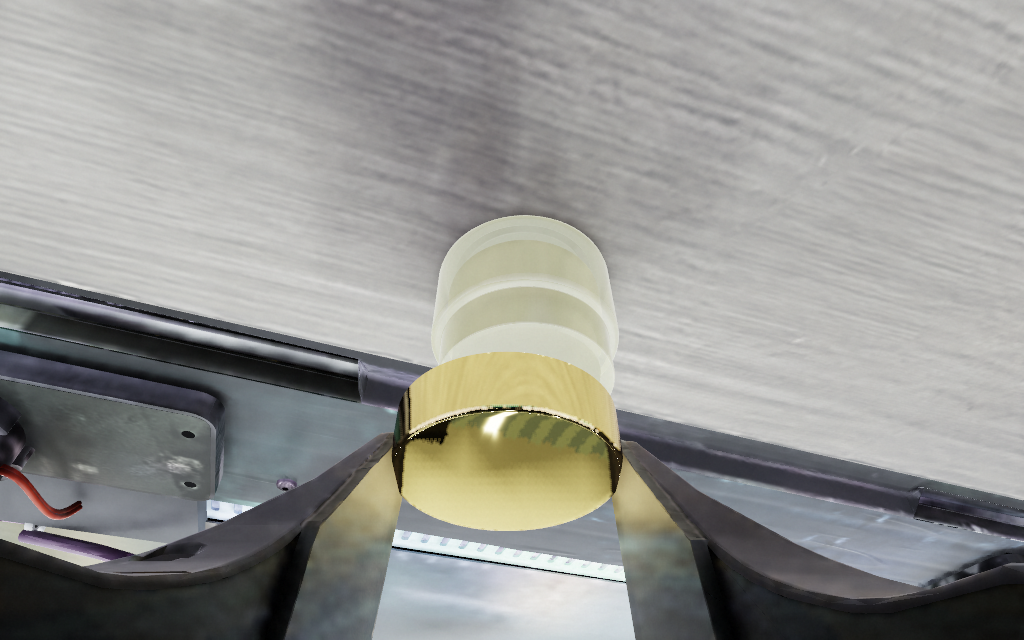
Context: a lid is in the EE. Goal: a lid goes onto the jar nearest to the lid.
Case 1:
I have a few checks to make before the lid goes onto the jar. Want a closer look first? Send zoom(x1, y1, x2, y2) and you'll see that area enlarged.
zoom(250, 210, 640, 600)
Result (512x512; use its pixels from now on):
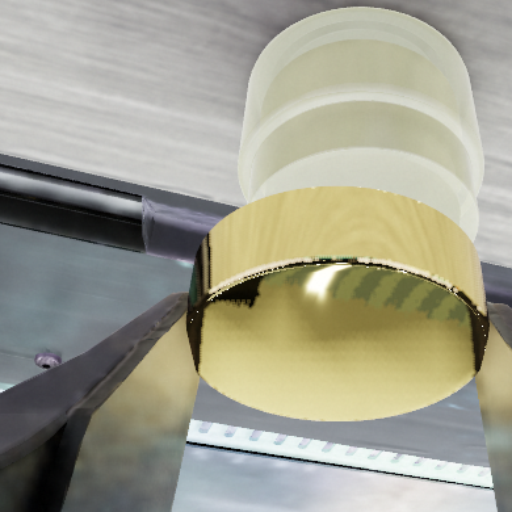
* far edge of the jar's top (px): [361, 296]
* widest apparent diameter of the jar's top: 234 px
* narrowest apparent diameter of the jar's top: 148 px
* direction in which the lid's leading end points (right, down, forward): [0.00, -0.70, 0.71]
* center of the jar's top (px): [362, 229]
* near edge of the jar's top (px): [362, 146]
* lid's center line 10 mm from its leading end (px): [337, 326]
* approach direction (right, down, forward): [0.00, -0.70, 0.71]
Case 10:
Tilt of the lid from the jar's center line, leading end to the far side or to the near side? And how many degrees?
0°
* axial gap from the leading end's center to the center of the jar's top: 12.7 mm
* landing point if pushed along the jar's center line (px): [337, 229]
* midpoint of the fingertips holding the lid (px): [337, 292]
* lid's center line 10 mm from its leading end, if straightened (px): [337, 326]
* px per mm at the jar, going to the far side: 3.1
